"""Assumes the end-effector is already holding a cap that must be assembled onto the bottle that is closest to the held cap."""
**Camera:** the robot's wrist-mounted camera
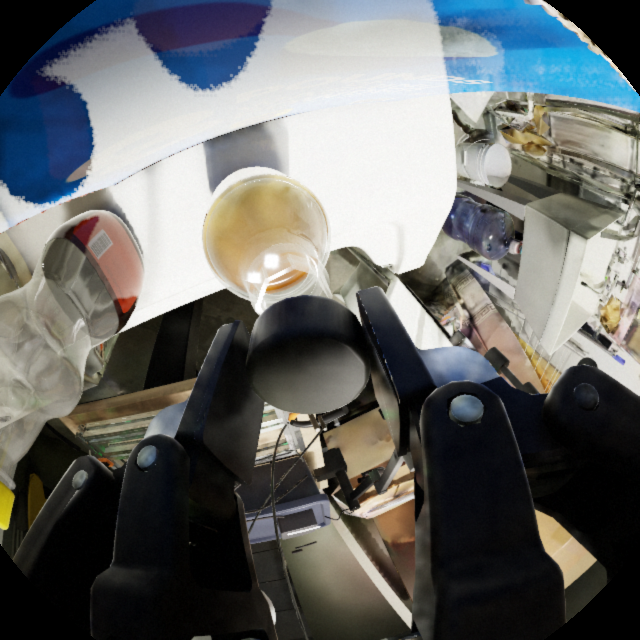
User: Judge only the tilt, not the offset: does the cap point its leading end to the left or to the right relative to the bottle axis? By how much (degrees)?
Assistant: right, 14 deg
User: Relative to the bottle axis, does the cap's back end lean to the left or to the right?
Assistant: left
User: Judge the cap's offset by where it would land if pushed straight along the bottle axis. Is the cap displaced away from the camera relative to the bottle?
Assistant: Yes
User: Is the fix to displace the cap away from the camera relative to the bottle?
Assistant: No
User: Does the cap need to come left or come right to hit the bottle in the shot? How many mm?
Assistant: Right, 1 mm
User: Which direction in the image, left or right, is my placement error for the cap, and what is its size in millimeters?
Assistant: Left, 1 mm
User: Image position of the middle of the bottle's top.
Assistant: [294, 301]
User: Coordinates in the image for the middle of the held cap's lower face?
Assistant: [307, 343]
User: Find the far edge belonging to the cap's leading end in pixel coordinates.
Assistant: [323, 379]
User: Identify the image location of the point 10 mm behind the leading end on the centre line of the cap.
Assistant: [308, 370]
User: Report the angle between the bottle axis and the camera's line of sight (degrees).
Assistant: 33 deg
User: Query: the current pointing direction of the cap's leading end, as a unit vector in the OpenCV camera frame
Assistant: [-0.04, -0.58, 0.81]
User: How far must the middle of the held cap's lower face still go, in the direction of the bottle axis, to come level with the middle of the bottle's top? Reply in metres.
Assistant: 0.017 m
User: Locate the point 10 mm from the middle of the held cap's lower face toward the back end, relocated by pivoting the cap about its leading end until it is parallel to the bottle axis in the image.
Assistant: [319, 369]
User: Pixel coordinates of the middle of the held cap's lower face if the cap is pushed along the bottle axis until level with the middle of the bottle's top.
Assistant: [293, 309]
